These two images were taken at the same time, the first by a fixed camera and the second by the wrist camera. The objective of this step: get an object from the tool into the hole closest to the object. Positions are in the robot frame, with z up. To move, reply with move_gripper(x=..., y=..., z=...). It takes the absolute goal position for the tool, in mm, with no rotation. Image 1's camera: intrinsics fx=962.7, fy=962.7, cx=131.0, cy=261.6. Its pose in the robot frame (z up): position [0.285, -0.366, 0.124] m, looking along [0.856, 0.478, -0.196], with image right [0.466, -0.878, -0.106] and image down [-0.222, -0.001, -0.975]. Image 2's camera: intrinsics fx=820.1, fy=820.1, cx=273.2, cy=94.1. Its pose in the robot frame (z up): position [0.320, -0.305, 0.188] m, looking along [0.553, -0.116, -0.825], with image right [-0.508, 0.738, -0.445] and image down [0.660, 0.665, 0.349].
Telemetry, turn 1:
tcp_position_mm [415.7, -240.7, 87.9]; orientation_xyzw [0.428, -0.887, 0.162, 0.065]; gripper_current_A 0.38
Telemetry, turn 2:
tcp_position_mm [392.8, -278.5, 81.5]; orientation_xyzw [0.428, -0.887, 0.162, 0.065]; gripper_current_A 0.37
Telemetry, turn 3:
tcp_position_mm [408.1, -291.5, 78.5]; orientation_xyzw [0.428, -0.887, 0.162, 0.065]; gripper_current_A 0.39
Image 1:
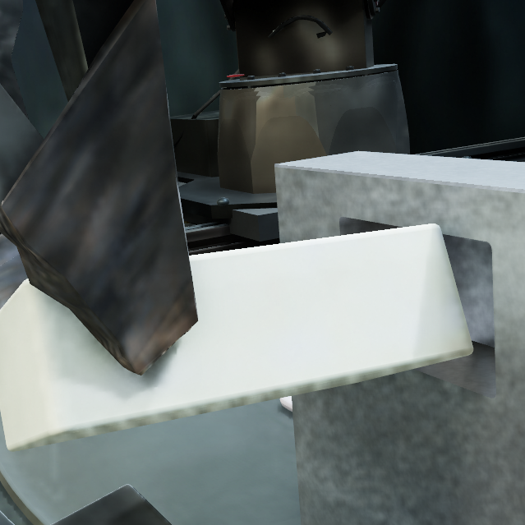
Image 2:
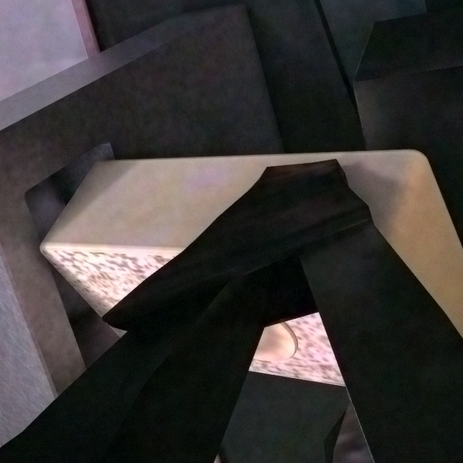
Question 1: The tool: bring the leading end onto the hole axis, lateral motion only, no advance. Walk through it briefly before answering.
Now at [408.1, -291.5, 78.5]
Move by [-1.0, -1.2, 1.6]
x: 408.1 - 1.0 = 407.1
y: -291.5 - 1.2 = -292.7
z: 78.5 + 1.6 = 80.1
Answer: move_gripper(x=407.1, y=-292.7, z=80.1)
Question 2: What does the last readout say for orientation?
[0.428, -0.887, 0.162, 0.065]
